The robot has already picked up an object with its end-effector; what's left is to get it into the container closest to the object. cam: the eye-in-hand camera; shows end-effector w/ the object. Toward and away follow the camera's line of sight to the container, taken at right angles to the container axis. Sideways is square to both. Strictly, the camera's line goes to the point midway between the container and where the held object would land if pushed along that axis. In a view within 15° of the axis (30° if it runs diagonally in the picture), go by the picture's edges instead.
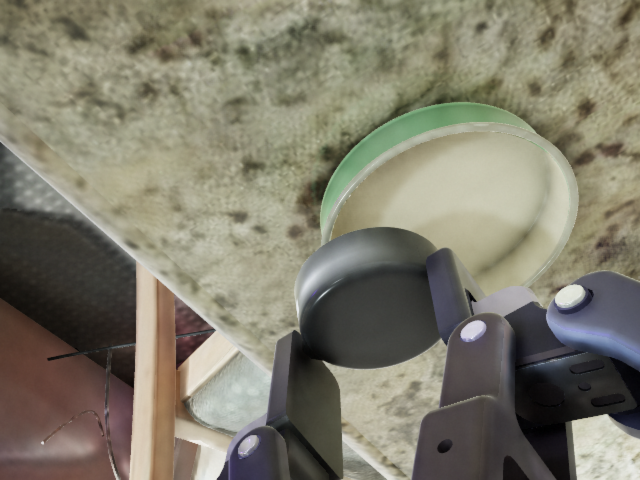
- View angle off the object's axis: 47.6°
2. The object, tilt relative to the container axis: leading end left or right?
Right
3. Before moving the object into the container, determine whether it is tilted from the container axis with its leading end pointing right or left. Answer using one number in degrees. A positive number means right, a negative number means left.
2.0
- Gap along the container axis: 12 mm
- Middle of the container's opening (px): x=451, y=239
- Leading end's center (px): x=369, y=282
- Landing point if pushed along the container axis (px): x=360, y=251
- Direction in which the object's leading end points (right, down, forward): [-0.13, -0.67, 0.73]
